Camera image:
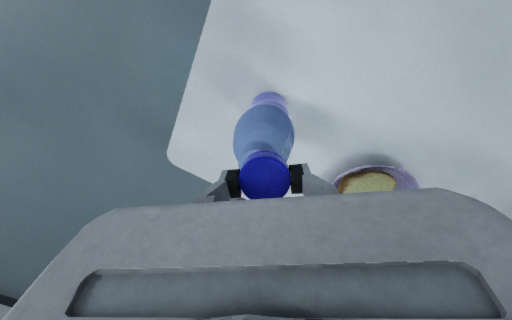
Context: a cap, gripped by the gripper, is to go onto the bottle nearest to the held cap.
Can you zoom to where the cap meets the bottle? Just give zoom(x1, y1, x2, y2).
zoom(220, 110, 320, 210)
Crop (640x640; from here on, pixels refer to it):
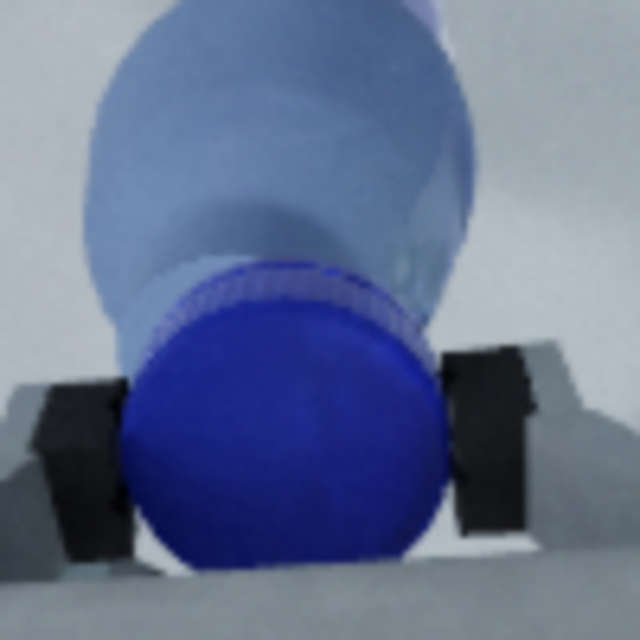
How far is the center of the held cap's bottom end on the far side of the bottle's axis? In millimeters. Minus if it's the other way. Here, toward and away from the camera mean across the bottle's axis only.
1.3
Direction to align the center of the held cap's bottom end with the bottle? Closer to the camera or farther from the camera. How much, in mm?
Closer, 1.3 mm
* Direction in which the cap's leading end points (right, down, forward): [0.08, -0.30, 0.95]
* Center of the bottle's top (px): (241, 369)
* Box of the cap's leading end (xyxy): [138, 256, 440, 536]
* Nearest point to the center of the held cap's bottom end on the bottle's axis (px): (238, 385)
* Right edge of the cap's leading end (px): (439, 425)
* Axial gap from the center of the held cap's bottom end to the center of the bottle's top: 4.3 mm
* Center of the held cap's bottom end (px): (287, 401)
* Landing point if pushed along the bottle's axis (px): (289, 385)
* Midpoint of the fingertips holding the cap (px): (286, 401)
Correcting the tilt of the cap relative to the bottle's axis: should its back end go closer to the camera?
No
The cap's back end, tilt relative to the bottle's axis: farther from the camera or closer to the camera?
Closer
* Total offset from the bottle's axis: 7.0 mm
